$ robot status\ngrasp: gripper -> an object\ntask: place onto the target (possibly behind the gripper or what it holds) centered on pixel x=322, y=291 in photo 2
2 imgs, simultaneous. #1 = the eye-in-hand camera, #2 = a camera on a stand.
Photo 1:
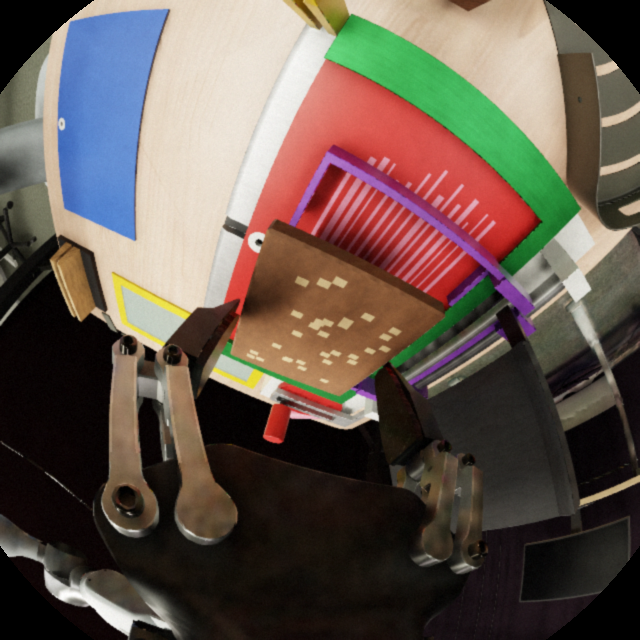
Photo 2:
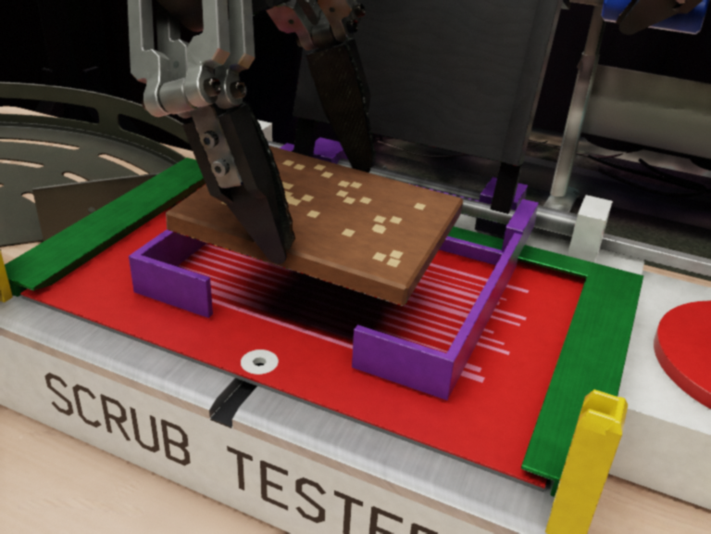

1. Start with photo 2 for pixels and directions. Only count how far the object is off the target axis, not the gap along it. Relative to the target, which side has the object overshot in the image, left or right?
Left

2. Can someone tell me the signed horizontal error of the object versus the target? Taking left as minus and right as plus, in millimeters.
-1 mm

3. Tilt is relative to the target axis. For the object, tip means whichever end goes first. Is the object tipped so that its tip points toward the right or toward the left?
Its tip points toward the left.

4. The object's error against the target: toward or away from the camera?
Toward

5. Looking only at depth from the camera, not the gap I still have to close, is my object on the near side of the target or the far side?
It's on the near side.

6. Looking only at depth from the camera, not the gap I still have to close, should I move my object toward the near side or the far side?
Toward the far side.

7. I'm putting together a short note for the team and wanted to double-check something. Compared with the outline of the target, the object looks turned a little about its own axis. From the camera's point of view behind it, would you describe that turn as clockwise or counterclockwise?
Counterclockwise

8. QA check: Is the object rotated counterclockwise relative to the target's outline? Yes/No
Yes

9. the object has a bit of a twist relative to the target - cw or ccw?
ccw
